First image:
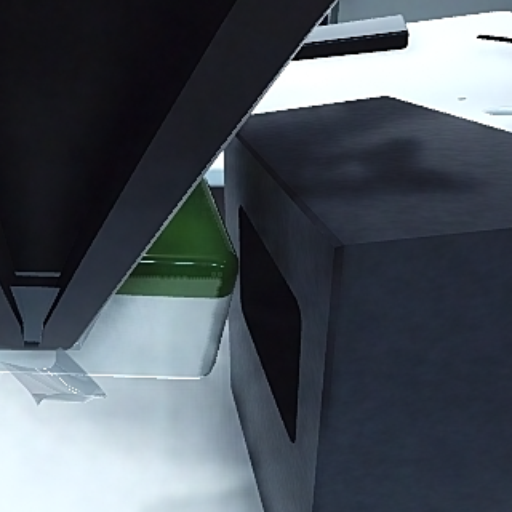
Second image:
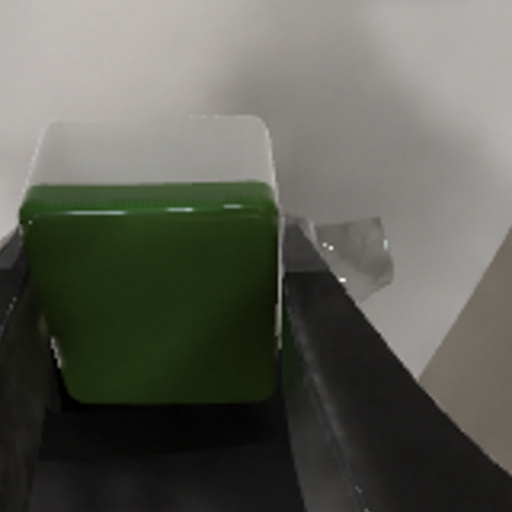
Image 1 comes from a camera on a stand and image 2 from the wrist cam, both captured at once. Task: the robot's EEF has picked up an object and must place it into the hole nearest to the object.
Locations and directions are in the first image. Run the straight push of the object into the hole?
No. Swing the object's rear end 8° down in the image and 8° farther from the camera, pivoting on its leading end. Turn it 8° counterclockwise, as seen from its rear end. Shift the object 8.5 mm down in the image and 1.1 mm closer to the camera. Then push it straight in.
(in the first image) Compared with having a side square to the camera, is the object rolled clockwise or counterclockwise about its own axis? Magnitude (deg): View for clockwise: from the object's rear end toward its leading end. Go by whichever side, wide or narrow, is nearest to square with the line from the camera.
Clockwise, 35°
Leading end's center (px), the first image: (208, 259)
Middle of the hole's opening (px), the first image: (262, 308)
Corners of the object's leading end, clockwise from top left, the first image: (202, 157), (247, 264), (215, 383), (185, 256)
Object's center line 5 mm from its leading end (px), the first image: (177, 258)
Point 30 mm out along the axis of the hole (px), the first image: (72, 325)
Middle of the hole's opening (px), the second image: (141, 364)
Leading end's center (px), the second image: (173, 357)
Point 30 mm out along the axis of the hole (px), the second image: (128, 228)
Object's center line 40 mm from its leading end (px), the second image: (150, 180)
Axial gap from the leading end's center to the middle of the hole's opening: 7.1 mm
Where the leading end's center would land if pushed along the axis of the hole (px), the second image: (175, 387)
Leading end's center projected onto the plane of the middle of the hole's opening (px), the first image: (254, 254)
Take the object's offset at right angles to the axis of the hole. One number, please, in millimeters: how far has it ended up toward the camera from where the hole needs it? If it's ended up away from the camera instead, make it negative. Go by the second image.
+6.5 mm
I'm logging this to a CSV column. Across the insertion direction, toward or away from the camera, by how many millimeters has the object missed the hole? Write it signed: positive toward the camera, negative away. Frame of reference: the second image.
6.5
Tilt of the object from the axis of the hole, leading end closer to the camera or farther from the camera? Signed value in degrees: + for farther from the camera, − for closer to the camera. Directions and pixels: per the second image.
+11
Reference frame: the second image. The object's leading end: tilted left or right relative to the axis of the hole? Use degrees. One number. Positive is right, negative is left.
+2
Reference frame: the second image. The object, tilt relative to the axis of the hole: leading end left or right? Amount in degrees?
Right, 2°
